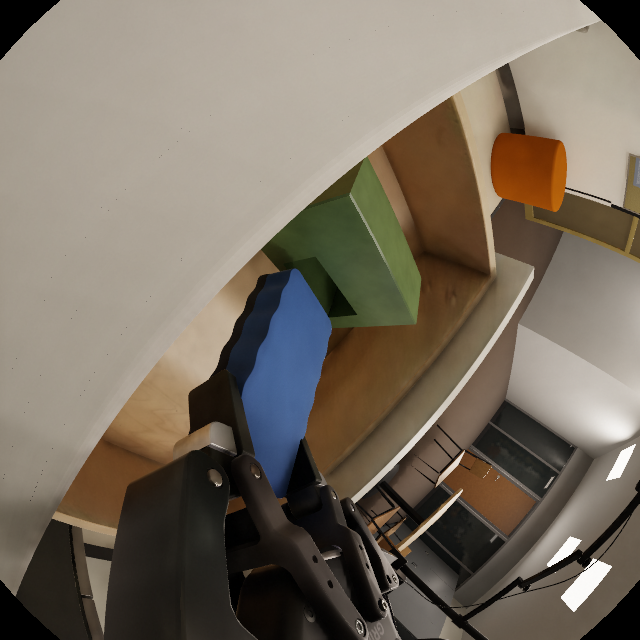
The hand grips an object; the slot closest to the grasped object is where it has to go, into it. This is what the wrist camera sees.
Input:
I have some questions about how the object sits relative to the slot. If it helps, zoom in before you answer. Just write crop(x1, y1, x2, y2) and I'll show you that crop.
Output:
crop(200, 210, 490, 500)
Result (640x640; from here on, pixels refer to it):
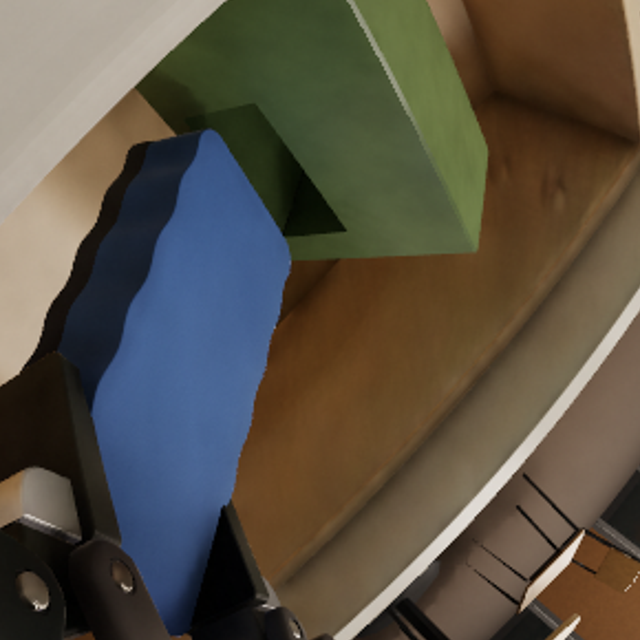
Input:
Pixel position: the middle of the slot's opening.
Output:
(270, 179)
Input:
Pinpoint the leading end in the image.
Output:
(220, 196)
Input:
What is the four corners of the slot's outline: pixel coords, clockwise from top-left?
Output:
(181, 119), (254, 102), (348, 233), (281, 237)
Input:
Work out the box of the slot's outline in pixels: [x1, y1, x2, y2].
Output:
[181, 102, 348, 237]
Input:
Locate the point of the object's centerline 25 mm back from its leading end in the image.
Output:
(192, 272)
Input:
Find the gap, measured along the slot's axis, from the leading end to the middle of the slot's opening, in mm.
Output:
10.7 mm
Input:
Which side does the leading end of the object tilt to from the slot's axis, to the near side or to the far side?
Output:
Far side
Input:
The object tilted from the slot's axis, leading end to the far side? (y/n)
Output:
Yes
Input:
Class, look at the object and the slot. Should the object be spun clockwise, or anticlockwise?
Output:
anticlockwise
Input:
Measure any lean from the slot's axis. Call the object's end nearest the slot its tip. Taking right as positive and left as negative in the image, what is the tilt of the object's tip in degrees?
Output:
-2°
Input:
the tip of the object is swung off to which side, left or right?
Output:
left
